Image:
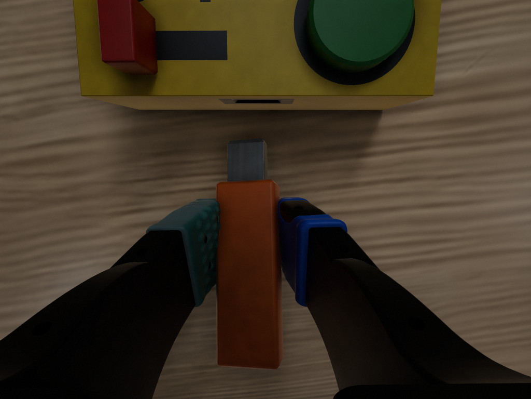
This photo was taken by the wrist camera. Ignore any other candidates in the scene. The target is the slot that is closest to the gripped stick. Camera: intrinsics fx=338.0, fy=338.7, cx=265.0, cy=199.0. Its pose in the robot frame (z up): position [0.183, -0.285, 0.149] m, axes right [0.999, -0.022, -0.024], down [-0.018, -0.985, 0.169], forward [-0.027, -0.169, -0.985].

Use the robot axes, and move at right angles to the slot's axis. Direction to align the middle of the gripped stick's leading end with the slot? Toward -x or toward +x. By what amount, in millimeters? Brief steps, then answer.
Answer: Move to the right ≈ 3.5 mm, along [1.00, -0.02, -0.06]
Move away from the viewer ≈ 1.4 mm, along [-0.06, 0.00, -1.00]
x: 3.5 × 1.0 + 1.4 × -0.06 = 3.4 mm
Final answer: +x, 3.4 mm
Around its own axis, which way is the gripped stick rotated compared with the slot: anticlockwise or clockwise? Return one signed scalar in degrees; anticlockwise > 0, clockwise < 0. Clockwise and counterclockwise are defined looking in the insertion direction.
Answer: 11
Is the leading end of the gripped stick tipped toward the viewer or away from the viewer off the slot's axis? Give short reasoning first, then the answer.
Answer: If it were straight, the gripped stick would be seen about 90° from end-on
It's seen about 75° from end-on
Its back end leans 90 - 75 = 15° toward the viewer, so its leading end points away from the viewer
Final answer: Away
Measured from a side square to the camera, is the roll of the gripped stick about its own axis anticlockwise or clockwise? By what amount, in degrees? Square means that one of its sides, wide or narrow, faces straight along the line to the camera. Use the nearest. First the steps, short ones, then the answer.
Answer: Across its leading end, its midline runs from (229, 142) to (265, 139)
Square to the camera, that would run from (228, 140) to (265, 140)
So it's rolled about 15° anticlockwise
Final answer: Anticlockwise, 15°
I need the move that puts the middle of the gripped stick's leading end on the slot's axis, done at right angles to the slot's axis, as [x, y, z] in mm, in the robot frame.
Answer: [3.4, -0.1, -1.7]
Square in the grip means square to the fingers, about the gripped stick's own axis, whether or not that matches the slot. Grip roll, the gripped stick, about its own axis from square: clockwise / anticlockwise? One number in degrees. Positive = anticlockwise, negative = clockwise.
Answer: 11
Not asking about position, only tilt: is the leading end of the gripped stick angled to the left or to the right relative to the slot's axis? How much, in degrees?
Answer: Left, 1°
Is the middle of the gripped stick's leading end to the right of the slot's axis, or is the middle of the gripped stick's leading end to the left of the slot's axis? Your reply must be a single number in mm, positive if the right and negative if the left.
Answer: -3.5
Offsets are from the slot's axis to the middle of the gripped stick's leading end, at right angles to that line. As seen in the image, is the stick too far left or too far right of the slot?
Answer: Too far left
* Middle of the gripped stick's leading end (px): (247, 140)
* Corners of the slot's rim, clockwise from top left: (234, 100), (279, 100), (279, 102), (236, 102)
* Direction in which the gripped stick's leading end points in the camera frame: [-0.02, -1.00, 0.10]
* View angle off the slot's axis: 84°
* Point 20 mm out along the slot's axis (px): (257, 161)
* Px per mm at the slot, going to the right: 3.0
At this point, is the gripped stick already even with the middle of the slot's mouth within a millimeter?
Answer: No
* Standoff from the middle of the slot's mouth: 13.0 mm
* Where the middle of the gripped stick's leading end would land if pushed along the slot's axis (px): (246, 100)
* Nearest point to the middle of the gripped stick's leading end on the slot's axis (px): (257, 140)
